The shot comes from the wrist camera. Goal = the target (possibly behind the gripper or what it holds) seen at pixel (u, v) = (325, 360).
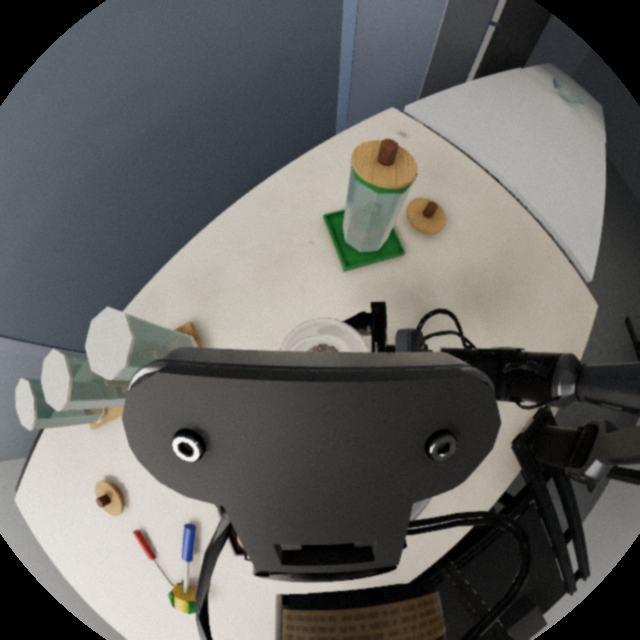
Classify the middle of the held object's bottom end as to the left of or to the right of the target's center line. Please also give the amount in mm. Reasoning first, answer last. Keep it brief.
Bottom at (315, 366), target at (325, 360)
Gap along the axis ≈ 4.1 mm
Pushed straight on, it lands at (315, 366)
Its miss has a component of 10.7 px to the left
Scale that way ≈ 1.31 px/mm
Offset = 10.7 / 1.31 = 8.2 mm
Answer: Left, 8.2 mm
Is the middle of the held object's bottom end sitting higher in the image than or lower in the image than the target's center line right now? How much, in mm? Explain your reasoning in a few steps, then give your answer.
Bottom at (315, 366), target at (325, 360)
Gap along the axis ≈ 4.1 mm
Pushed straight on, it lands at (315, 366)
Its miss has a component of 6.0 px toward the bottom of the picture
Scale that way ≈ 1.3 px/mm
Offset = 6.0 / 1.3 = 4.6 mm
Answer: Lower, 4.6 mm
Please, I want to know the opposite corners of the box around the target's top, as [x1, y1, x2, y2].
[299, 334, 352, 387]
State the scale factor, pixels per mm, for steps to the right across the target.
1.3
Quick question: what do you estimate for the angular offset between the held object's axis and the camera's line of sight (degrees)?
7°
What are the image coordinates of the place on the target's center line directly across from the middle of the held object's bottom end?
(325, 360)
